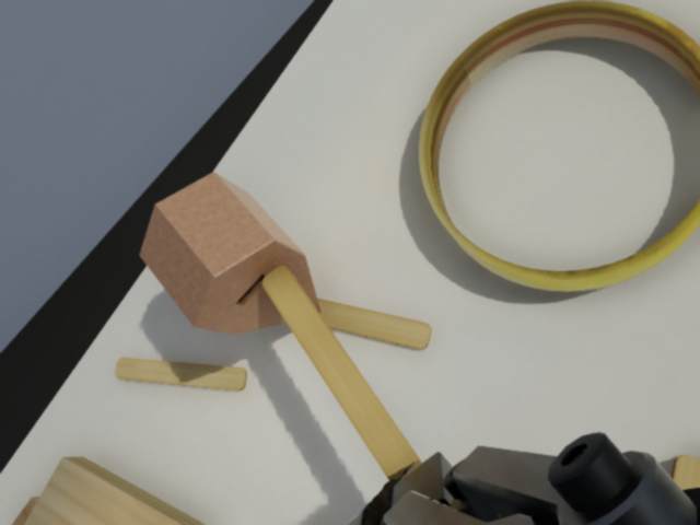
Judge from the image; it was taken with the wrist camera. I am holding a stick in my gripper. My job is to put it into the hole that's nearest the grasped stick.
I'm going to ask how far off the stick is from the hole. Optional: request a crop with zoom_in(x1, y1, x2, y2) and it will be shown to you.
zoom_in(200, 210, 380, 390)
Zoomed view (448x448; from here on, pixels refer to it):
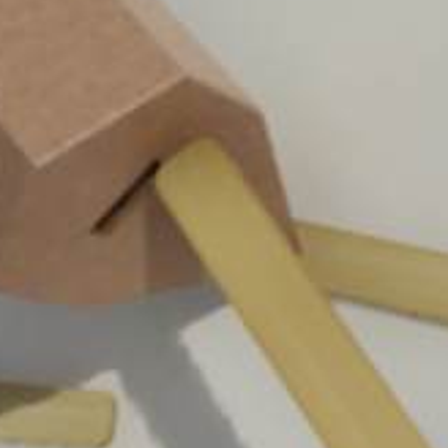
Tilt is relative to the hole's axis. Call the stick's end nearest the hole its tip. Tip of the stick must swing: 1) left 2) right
1
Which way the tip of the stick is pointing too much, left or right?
It points too much to the right.
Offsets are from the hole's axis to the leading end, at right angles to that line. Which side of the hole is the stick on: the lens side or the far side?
the lens side
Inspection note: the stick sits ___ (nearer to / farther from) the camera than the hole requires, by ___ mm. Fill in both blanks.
Nearer to, 1.9 mm
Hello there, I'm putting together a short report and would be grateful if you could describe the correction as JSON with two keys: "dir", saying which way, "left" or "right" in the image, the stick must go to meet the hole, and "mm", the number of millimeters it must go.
{"dir": "left", "mm": 8.1}
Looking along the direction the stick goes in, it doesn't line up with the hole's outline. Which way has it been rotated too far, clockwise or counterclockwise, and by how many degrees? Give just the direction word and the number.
clockwise 13
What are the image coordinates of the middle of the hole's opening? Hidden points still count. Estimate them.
(130, 199)
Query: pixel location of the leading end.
(180, 155)
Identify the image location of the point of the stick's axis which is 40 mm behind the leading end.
(357, 416)
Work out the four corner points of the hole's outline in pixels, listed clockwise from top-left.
(154, 160), (172, 167), (106, 238), (87, 232)
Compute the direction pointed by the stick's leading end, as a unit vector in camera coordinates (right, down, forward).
[-0.54, -0.72, 0.44]
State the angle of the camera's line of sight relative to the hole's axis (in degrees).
61°
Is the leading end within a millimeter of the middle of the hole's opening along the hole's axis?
Yes
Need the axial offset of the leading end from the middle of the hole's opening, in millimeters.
0.8 mm
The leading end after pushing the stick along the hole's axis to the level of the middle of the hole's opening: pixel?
(177, 151)
